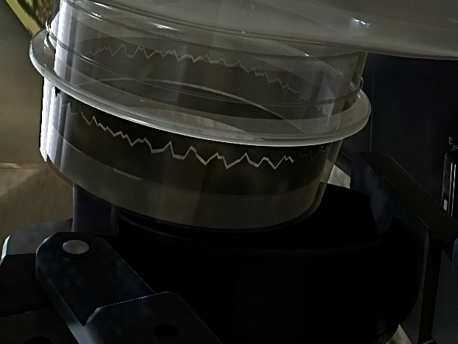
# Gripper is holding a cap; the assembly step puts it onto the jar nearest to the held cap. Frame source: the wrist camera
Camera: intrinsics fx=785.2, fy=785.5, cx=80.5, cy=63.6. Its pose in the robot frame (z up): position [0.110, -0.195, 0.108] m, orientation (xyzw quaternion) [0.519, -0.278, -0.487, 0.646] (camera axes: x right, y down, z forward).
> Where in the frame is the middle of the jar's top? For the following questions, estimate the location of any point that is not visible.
x=178, y=158
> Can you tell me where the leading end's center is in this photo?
x=248, y=204
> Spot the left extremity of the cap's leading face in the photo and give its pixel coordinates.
x=105, y=194
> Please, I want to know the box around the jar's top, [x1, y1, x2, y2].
[38, 103, 321, 233]
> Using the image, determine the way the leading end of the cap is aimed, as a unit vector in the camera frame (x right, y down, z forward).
[0.01, -1.00, -0.09]
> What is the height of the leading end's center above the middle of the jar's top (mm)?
11.4 mm
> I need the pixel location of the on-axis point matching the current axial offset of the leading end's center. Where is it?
x=166, y=216
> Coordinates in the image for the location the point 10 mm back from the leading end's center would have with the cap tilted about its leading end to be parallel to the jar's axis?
x=237, y=249
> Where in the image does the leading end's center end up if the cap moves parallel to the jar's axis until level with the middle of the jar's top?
x=261, y=149
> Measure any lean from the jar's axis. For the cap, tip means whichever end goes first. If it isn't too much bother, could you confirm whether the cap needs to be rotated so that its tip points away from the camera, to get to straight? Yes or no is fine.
No
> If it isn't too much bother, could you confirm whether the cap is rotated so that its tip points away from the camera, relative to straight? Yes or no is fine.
Yes
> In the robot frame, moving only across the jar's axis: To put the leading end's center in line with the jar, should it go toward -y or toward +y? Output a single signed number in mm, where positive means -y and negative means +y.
-18.9
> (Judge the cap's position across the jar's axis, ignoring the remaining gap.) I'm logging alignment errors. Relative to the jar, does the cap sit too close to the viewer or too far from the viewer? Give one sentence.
It sits too far from the viewer.
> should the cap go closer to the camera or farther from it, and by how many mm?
closer to the camera, 13.1 mm
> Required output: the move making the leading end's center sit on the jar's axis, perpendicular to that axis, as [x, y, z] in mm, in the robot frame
[2.3, 18.9, 0.0]
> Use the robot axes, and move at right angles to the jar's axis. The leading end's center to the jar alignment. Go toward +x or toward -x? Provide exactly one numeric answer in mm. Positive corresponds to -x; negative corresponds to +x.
-2.3
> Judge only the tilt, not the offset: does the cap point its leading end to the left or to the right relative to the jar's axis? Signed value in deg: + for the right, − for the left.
-11
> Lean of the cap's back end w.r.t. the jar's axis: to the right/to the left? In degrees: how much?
right, 11 degrees
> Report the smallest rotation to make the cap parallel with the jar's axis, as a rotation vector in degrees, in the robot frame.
[-2, -15, 0]
